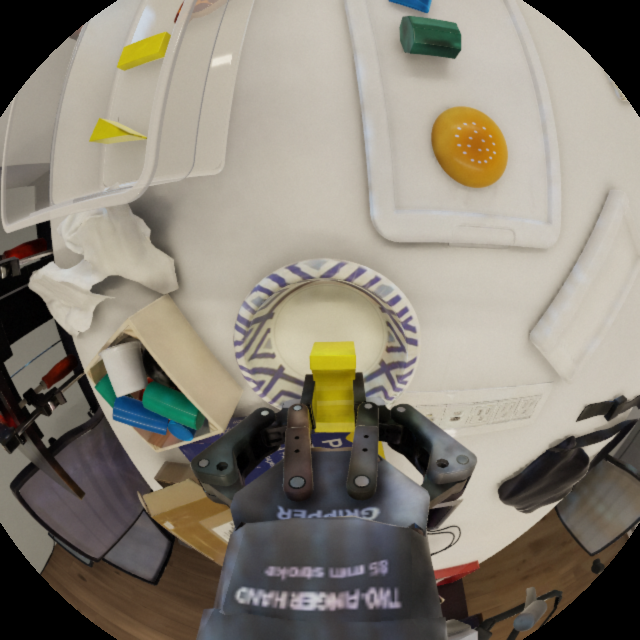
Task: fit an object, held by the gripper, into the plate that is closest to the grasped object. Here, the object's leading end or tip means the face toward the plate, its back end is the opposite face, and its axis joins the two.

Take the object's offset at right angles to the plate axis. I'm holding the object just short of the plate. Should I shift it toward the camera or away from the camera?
I should shift it toward the camera.
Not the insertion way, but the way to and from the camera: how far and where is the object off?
10.2 mm too far from the camera
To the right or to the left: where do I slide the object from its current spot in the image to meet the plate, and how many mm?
To the left, 7.7 mm
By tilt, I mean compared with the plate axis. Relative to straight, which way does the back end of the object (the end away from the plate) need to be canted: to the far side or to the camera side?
Far side
